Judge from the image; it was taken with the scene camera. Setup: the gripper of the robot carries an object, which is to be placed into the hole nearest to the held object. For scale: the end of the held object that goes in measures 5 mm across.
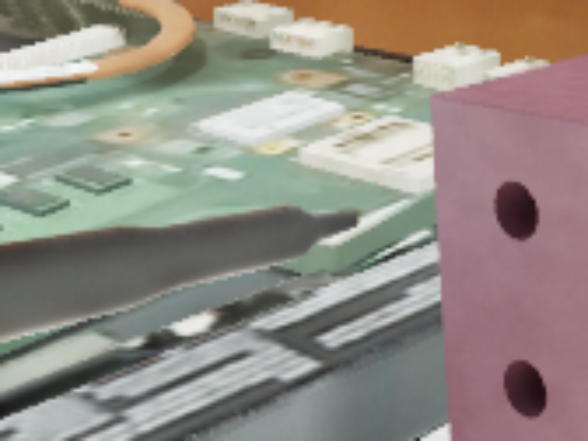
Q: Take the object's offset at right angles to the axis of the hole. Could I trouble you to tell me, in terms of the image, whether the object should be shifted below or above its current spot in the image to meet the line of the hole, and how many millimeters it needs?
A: Below, 4 mm
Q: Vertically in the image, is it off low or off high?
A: High
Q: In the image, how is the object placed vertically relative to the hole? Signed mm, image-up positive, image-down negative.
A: +4 mm
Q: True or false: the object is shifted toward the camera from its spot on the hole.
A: True
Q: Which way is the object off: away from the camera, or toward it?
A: toward
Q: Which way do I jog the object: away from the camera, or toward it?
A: away
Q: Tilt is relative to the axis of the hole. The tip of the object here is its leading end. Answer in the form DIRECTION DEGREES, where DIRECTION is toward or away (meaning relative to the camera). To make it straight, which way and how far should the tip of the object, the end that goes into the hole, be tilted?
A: toward 2
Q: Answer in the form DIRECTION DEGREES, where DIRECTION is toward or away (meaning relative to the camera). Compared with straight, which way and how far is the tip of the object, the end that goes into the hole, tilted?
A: away 2
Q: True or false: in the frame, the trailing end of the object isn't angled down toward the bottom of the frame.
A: True
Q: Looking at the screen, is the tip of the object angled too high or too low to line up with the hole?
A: Too low
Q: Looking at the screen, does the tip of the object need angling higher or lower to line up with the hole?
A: Higher
